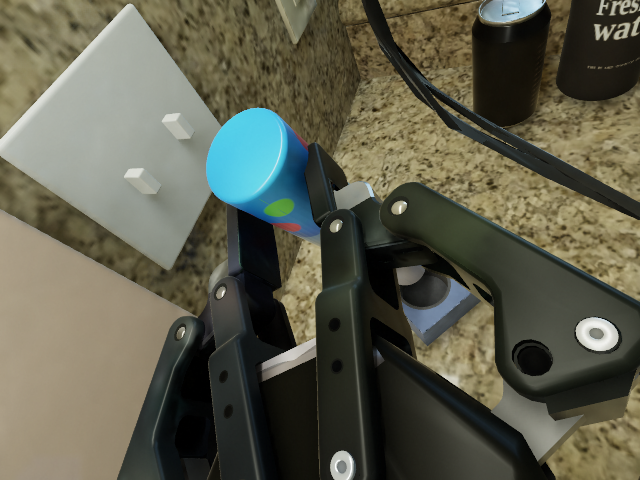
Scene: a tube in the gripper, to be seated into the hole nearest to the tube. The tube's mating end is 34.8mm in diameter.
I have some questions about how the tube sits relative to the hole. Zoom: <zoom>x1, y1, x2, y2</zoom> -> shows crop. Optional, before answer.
<zoom>350, 200, 490, 340</zoom>
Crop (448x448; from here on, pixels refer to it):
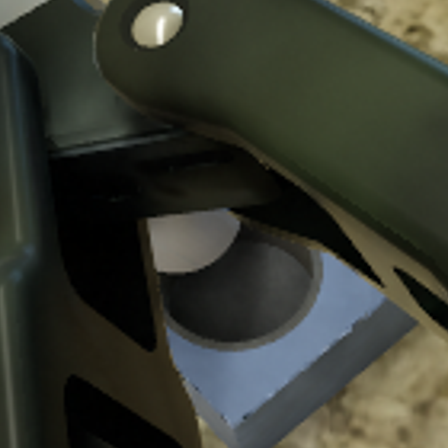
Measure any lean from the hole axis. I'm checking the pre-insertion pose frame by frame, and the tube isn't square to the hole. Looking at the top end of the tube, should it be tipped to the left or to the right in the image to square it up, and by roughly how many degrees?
To the right, about 11°
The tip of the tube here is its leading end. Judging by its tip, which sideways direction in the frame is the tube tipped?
Right
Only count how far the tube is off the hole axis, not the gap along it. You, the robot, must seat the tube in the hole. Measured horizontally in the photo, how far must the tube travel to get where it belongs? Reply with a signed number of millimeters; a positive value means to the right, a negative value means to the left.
+8.5 mm
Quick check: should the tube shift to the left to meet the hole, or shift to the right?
It should shift to the right.
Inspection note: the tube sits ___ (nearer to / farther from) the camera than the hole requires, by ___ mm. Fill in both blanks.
Farther from, 16.4 mm
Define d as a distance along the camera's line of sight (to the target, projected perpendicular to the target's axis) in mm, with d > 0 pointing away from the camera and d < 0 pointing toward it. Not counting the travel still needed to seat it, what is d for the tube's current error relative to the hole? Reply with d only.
16.4
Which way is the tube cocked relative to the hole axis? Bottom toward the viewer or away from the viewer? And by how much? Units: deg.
Away, 17 degrees
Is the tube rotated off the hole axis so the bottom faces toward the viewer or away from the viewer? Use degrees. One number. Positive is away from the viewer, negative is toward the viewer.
17
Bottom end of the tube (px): (178, 209)
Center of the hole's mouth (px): (231, 269)
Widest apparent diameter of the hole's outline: 159 px
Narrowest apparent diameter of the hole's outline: 139 px
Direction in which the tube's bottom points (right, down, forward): [0.46, 0.22, 0.86]
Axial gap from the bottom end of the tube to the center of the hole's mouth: 9.6 mm
